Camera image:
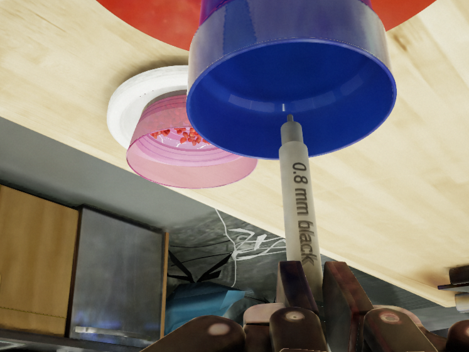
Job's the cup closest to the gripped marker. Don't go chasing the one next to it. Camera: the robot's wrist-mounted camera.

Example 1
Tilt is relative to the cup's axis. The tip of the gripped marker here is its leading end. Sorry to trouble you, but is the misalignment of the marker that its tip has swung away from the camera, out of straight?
Yes
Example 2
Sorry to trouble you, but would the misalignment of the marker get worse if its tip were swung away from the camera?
Yes
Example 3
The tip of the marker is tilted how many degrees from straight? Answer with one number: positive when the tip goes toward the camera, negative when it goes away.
-13°
